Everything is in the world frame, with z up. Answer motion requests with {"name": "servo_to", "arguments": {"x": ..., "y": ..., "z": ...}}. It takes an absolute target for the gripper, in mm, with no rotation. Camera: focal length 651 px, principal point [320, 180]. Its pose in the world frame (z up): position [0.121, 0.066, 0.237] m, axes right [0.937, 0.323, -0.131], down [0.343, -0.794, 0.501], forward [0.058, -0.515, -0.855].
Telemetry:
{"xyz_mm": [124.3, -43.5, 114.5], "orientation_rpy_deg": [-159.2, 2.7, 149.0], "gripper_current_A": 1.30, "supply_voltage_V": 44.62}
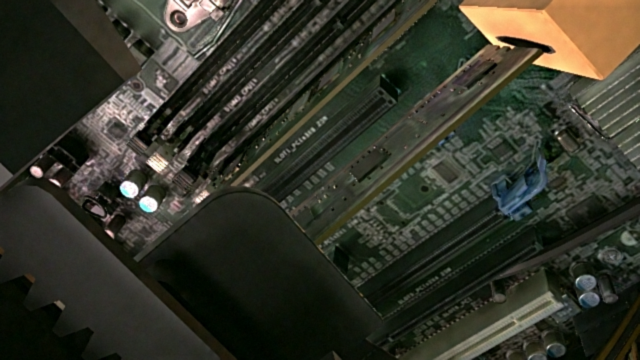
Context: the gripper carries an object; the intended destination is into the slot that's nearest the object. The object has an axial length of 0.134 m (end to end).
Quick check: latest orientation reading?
[-159.2, 2.7, 149.0]
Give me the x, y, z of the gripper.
[124.3, -43.5, 114.5]
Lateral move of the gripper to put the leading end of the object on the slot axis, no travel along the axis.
{"name": "servo_to", "arguments": {"x": 124.9, "y": -43.4, "z": 115.4}}
